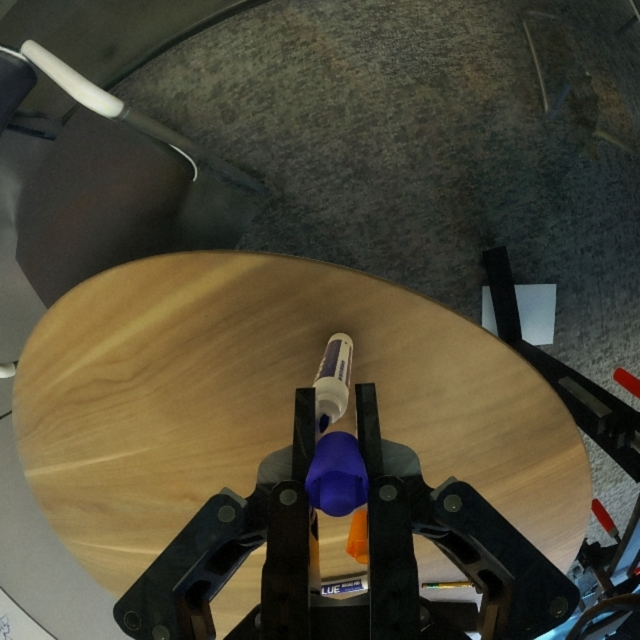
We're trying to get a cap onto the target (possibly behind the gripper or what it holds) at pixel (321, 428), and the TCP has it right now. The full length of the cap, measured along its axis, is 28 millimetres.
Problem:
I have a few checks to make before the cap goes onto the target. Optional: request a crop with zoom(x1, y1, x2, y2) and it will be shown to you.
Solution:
zoom(280, 410, 400, 530)
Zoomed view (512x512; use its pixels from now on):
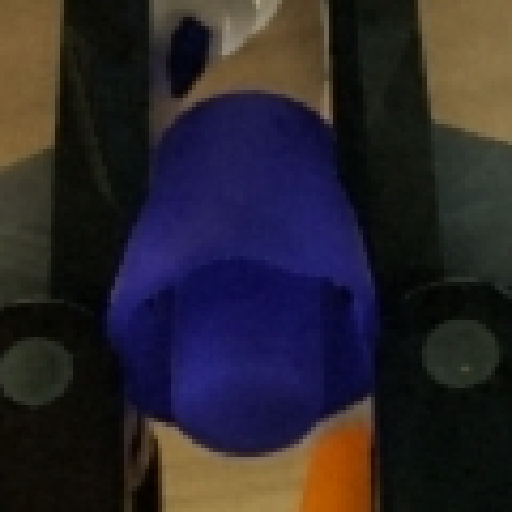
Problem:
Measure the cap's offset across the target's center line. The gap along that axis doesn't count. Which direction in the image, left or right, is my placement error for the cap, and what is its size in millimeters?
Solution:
Right, 7 mm
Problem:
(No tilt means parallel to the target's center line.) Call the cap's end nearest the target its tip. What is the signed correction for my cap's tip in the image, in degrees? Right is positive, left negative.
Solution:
4°
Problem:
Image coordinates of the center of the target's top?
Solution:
(178, 79)
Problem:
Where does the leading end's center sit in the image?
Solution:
(249, 168)
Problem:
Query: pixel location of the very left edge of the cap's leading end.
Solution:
(153, 155)
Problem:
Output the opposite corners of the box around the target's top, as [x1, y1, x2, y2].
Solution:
[148, 52, 209, 105]
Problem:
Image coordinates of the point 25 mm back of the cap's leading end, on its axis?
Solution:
(247, 377)
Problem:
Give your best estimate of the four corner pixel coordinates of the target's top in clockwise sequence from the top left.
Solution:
(178, 52), (209, 72), (178, 105), (148, 86)
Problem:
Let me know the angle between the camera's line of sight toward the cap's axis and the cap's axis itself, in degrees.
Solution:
35°
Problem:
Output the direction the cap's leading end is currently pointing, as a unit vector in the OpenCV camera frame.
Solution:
[0.06, -0.21, 0.98]
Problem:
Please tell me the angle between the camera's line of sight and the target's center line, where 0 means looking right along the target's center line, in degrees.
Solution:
33°
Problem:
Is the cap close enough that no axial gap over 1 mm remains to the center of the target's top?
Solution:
No
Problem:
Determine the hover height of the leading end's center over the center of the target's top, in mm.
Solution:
11 mm
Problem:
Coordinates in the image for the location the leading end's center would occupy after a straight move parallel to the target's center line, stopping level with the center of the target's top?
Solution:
(258, 97)
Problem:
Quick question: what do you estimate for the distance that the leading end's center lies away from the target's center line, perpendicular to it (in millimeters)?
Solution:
7 mm
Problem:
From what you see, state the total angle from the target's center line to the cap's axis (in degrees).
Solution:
4°
